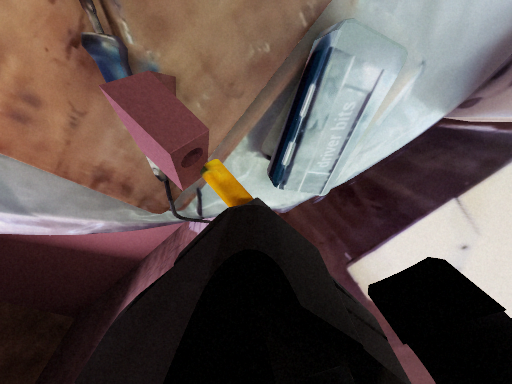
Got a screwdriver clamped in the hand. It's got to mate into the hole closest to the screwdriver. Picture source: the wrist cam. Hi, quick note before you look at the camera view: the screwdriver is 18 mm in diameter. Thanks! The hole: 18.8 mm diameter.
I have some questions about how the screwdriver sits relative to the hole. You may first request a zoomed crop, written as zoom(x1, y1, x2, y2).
zoom(170, 120, 270, 220)
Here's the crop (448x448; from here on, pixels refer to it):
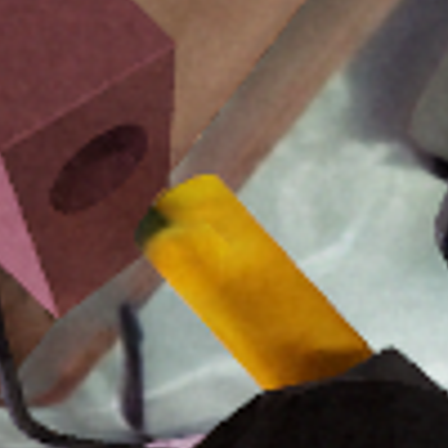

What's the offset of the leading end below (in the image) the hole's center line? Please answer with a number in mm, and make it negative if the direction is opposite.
-4.1

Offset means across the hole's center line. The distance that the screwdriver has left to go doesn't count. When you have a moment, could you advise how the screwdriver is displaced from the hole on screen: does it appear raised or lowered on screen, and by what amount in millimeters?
Raised, 4.1 mm

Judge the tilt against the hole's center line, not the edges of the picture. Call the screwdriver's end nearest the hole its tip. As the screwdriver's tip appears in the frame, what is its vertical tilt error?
Tip tilted up

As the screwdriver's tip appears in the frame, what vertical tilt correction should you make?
Tip tilted down

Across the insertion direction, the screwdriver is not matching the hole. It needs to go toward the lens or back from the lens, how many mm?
Toward the lens, 7.9 mm.

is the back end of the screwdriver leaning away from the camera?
no

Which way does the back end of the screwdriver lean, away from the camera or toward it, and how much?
Toward the camera, 4 degrees.

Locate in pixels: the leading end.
(159, 191)

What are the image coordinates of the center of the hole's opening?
(101, 169)

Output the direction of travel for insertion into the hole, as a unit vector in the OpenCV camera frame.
[-0.72, -0.70, -0.01]

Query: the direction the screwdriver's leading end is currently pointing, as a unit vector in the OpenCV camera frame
[-0.67, -0.74, 0.08]

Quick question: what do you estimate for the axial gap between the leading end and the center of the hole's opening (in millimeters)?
5.9 mm

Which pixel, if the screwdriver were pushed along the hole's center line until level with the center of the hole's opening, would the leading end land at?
(134, 167)

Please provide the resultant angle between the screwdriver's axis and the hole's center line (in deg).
6 degrees
